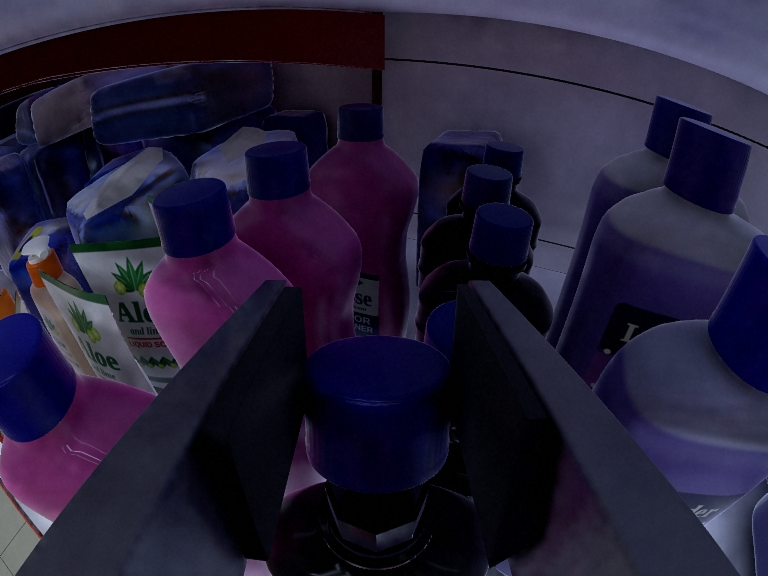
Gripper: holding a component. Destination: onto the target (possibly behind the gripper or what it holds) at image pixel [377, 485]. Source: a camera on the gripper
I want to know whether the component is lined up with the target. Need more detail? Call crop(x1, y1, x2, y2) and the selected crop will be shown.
crop(260, 296, 540, 576)
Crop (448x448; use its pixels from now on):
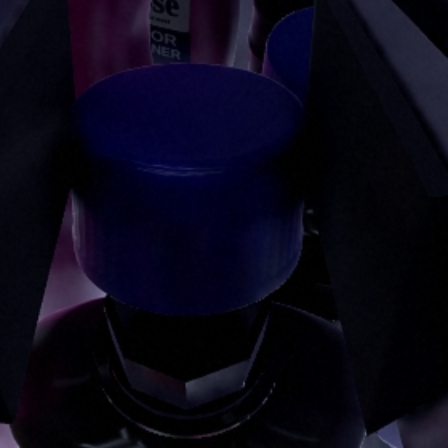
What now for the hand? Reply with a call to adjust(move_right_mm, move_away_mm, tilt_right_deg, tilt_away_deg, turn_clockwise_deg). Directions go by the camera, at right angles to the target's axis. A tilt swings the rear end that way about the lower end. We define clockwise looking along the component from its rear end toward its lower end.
adjust(0.0, -3.9, 0, -21, 0)
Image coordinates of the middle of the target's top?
(187, 303)
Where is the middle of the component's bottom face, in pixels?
(187, 238)
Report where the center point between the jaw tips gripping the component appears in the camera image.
(188, 72)
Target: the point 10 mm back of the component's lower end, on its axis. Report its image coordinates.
(187, 172)
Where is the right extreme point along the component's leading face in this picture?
(300, 236)
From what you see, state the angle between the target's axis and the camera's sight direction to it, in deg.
25
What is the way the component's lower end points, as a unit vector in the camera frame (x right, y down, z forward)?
[-0.01, 0.96, 0.27]
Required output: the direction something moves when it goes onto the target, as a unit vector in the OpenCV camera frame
[-0.01, 0.80, 0.60]
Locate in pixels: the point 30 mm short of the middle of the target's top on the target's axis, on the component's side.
(187, 178)
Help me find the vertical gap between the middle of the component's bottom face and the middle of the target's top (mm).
11.5
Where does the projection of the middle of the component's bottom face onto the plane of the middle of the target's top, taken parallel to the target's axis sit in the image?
(187, 278)
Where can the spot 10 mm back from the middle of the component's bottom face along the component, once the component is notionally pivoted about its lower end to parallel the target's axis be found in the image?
(188, 194)
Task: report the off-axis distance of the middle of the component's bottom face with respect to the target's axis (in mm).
3.9
